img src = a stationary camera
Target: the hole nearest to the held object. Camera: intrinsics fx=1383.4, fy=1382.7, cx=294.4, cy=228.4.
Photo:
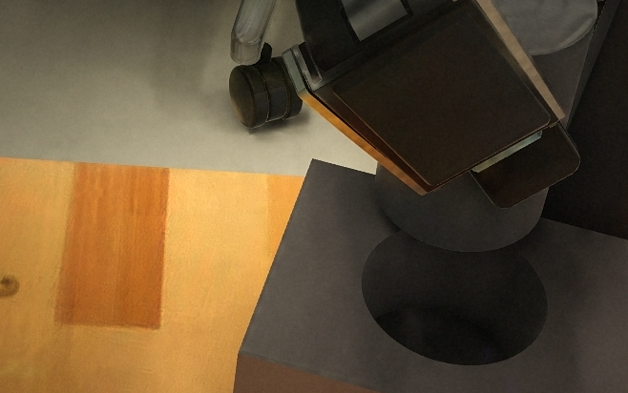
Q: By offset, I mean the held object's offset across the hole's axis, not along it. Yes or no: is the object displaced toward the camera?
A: No

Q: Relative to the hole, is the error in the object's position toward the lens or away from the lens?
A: Away from the lens

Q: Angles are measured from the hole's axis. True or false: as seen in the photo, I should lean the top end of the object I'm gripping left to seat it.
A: False

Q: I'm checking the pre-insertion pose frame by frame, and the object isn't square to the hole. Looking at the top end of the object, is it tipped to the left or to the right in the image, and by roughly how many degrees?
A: To the left, about 2°

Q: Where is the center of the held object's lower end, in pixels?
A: (458, 190)

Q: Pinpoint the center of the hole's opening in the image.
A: (454, 291)

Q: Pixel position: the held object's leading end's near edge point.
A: (442, 249)

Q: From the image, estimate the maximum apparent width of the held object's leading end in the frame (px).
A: 170 px

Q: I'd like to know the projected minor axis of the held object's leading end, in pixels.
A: 116 px

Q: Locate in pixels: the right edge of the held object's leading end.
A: (542, 211)

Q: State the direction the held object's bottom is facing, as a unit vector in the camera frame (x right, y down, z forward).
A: [-0.07, 0.69, 0.72]

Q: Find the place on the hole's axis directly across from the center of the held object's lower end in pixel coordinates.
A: (457, 281)

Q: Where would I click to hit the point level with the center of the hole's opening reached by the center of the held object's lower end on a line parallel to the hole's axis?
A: (456, 200)

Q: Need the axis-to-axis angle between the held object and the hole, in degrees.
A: 2°
